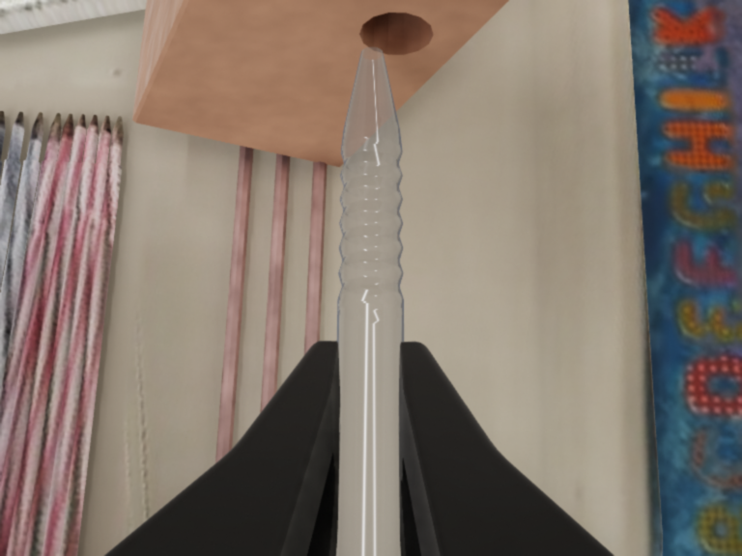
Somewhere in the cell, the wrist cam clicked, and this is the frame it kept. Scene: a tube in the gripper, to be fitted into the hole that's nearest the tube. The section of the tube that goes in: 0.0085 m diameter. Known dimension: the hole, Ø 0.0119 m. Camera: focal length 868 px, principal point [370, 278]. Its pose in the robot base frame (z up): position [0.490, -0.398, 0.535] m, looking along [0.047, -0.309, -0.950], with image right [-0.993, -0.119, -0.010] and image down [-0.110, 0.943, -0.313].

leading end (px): [372, 53]
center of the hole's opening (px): [396, 34]
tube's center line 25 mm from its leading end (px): [371, 193]
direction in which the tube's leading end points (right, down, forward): [0.00, -0.94, 0.34]
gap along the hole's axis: 2.5 mm
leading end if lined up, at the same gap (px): [396, 48]
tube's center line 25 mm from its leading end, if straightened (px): [368, 195]
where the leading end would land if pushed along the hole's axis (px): [372, 39]
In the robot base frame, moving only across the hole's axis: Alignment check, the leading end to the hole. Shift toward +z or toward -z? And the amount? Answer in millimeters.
1.6 mm +z
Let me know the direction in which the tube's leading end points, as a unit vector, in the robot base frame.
[0.11, -0.99, -0.03]
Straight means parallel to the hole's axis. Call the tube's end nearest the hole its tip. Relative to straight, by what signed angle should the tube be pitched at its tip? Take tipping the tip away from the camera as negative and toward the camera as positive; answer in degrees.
+2°
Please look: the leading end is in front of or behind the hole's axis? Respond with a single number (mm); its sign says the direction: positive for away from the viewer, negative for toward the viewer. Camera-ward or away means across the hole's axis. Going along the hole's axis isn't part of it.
1.6
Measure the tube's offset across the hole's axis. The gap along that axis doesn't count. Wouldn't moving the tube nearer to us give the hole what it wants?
Yes
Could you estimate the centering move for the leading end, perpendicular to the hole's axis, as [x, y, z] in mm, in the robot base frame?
[-3.9, -0.4, 1.6]
